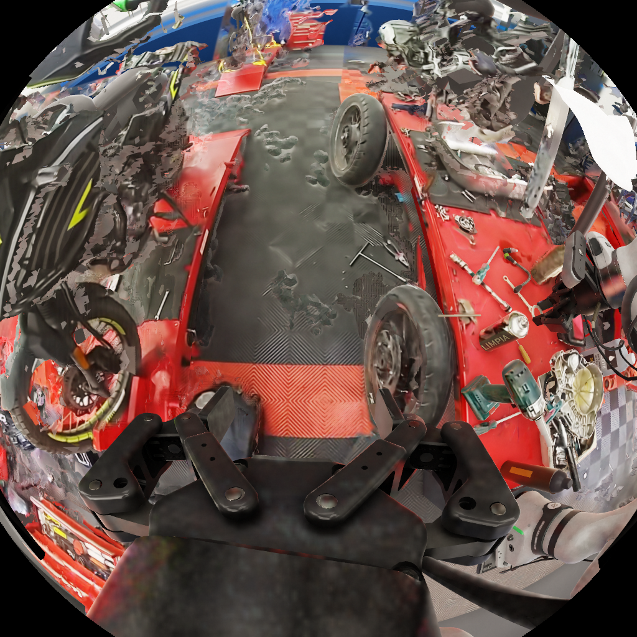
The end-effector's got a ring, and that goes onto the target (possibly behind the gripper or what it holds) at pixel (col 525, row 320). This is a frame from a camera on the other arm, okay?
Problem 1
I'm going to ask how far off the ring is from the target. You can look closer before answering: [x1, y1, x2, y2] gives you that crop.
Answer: [470, 270, 570, 370]
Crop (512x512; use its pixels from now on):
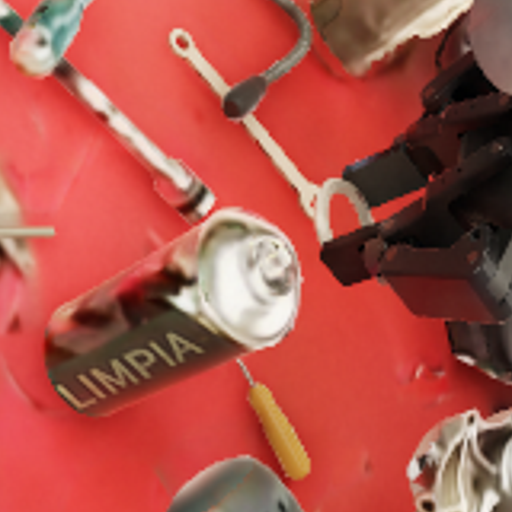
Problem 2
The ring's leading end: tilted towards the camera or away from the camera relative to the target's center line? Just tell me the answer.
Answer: towards
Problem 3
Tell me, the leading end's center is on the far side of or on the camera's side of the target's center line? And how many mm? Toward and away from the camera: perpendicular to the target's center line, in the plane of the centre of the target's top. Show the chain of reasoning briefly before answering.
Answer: Leading end at [340, 227], target at [283, 257]
Gap along the axis ≈ 31.9 mm
Pushed straight on, it lands at [295, 252]
Its miss has a component of 12.7 px away from the camera
Scale that way ≈ 1.46 px/mm
Offset = 12.7 / 1.46 = 8.7 mm
Answer: 8.7 mm to the far side
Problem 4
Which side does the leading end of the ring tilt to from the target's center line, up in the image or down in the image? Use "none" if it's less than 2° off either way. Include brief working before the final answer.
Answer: Leading end at [340, 227]
10 mm back along its center line: [357, 221]
If it were straight, that would be at [355, 219]
The difference has a component of 2.8 px down in the image
At about 2.4 px/mm, that's 2.8 / 2.4 = 1.2 mm
Its tail end leans asin(1.2 / 10) = 7° that way, so its leading end points up in the image
Answer: up
